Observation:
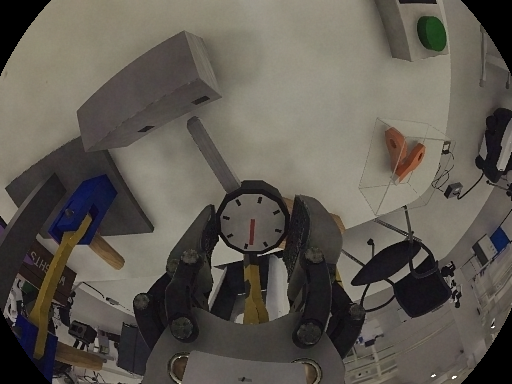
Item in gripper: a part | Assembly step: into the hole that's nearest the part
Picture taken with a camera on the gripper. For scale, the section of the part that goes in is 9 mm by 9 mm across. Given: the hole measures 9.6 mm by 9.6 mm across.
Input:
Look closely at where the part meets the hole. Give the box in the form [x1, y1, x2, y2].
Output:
[130, 70, 230, 170]
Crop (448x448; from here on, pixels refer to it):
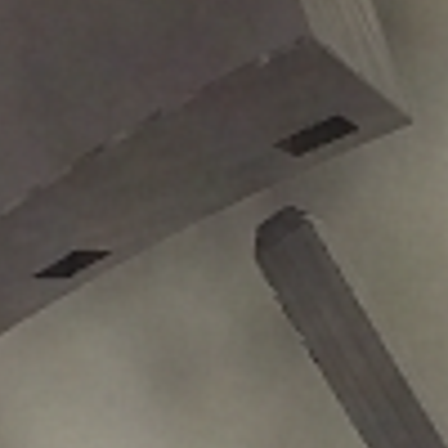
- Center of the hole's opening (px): [316, 136]
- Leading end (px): [277, 217]
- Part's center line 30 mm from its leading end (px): [391, 406]
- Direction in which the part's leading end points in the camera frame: [-0.50, -0.83, -0.25]
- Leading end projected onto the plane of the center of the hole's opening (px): [259, 164]
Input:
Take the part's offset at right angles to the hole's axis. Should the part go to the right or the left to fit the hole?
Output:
It should go to the right.
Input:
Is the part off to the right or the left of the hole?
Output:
It's off to the left.
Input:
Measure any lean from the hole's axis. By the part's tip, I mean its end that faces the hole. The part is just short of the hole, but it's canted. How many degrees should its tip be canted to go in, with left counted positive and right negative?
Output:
-11°
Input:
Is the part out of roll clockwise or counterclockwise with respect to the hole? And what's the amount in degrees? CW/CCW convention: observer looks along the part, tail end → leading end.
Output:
Can't tell exactly from this view: somewhere between 27° clockwise and 4° counterclockwise. I'd look again from closer, or from another side.
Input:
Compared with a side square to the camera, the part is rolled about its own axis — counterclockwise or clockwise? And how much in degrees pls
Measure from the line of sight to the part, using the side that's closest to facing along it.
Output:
Unclear from this view: somewhere between 9° clockwise and 22° counterclockwise. A closer look or another angle would help.
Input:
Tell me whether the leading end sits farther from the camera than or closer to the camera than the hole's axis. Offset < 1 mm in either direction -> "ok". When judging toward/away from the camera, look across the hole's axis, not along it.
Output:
Farther
